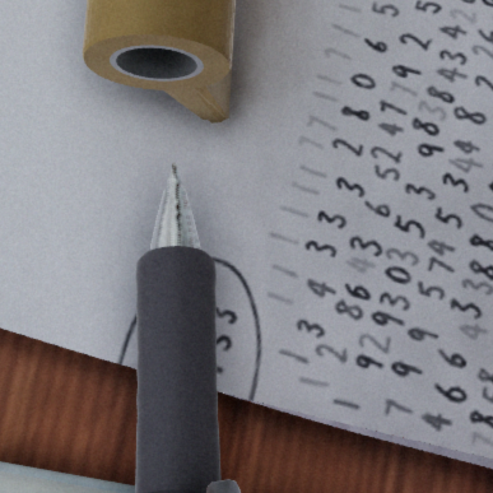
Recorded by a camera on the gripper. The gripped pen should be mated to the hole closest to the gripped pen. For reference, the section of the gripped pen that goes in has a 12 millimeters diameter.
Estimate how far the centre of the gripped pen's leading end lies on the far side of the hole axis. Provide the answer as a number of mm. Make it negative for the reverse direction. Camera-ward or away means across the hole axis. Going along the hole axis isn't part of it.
-0.3
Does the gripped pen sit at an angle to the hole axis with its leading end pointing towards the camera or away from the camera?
Away
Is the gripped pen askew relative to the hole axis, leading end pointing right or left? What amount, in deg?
Left, 4°
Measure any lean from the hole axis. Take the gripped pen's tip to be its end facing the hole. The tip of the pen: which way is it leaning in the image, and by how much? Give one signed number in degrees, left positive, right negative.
4°
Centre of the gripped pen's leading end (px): (174, 162)
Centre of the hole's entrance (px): (156, 63)
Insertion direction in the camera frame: [0.07, -0.96, 0.27]
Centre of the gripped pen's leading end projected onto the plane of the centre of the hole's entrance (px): (181, 64)
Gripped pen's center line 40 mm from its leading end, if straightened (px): (155, 422)
